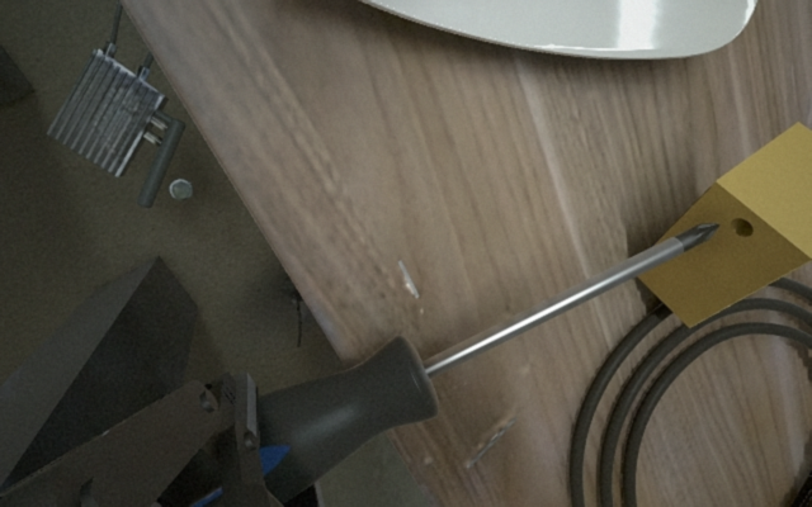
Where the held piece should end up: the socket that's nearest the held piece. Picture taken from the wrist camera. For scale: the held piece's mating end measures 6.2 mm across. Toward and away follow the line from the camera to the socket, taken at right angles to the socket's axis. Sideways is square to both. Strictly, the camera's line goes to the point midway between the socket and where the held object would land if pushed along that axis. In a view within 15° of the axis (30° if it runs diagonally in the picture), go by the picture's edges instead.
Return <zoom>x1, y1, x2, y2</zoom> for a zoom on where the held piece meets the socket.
<zoom>620, 150, 760, 290</zoom>
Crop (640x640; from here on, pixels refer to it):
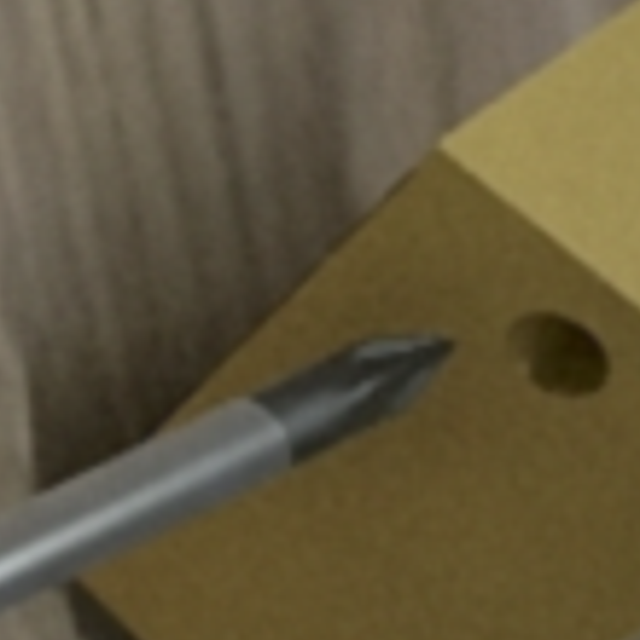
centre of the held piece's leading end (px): (448, 343)
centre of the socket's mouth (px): (556, 354)
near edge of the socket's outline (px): (589, 330)
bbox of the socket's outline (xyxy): [504, 312, 609, 396]
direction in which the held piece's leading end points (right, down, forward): [0.89, -0.45, 0.00]
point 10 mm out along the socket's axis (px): (460, 426)
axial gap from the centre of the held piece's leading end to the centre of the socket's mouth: 5.1 mm
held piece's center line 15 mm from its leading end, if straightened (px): (302, 450)
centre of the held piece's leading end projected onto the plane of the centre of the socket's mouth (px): (496, 307)

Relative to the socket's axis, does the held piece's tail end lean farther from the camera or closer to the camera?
farther

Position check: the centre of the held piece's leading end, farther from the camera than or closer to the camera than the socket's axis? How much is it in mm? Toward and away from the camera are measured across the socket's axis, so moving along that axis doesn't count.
0.3 mm farther
